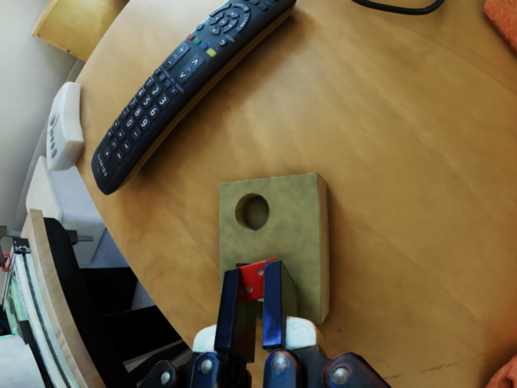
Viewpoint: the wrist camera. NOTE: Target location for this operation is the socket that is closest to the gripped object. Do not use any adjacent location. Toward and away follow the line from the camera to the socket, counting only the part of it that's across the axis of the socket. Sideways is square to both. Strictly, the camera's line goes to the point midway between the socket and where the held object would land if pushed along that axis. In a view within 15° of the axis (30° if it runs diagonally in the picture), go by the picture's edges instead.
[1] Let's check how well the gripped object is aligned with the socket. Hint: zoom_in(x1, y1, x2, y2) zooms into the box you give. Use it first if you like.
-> zoom_in(220, 220, 330, 330)
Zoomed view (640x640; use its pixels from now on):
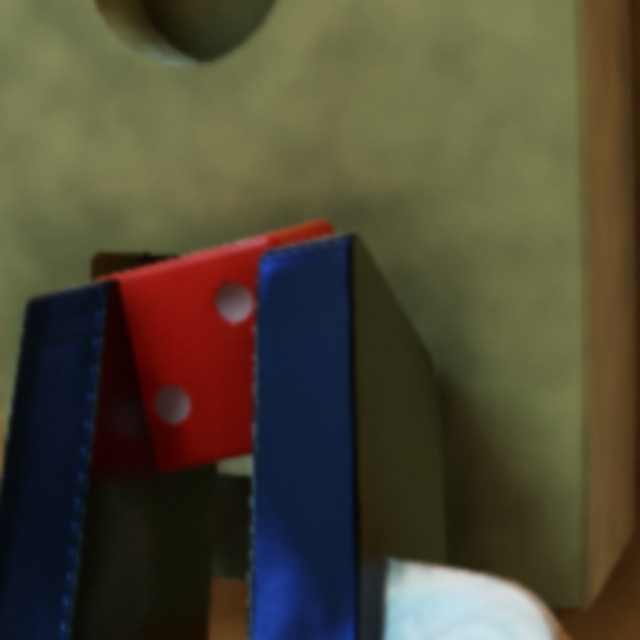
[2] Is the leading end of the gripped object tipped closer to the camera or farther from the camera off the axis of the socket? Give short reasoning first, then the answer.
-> If it were straight, the gripped object would be seen about 24° from end-on
It's seen about 20° from end-on
Its tail end leans 24 - 20 = 4° closer to the camera, so its leading end points farther from the camera
Answer: farther
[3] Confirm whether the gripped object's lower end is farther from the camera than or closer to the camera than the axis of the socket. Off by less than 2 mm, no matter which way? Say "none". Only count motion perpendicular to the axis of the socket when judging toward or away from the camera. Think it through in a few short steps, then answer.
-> Leading end at (270, 329), socket at (190, 364)
Gap along the axis ≈ 2.1 mm
Pushed straight in, it lands at (279, 326)
Its miss has a component of 97.5 px closer to the camera
Scale that way ≈ 10.64 px/mm
Offset = 97.5 / 10.64 = 9.2 mm
Answer: closer
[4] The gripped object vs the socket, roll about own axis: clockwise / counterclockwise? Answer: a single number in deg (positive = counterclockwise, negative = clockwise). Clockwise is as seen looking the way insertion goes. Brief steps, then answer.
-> Across its leading end, its midline runs from (245, 240) to (295, 418)
Matched to the socket, that would run from (269, 237) to (271, 420)
So it's rolled about 15° counterclockwise
Answer: 15
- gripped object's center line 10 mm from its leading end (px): (229, 348)
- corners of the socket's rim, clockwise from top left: (90, 251), (291, 258), (295, 479), (95, 459)
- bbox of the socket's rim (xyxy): [90, 251, 295, 479]
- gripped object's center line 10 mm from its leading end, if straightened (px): (219, 349)
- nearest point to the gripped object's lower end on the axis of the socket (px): (179, 368)
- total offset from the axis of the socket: 9.2 mm
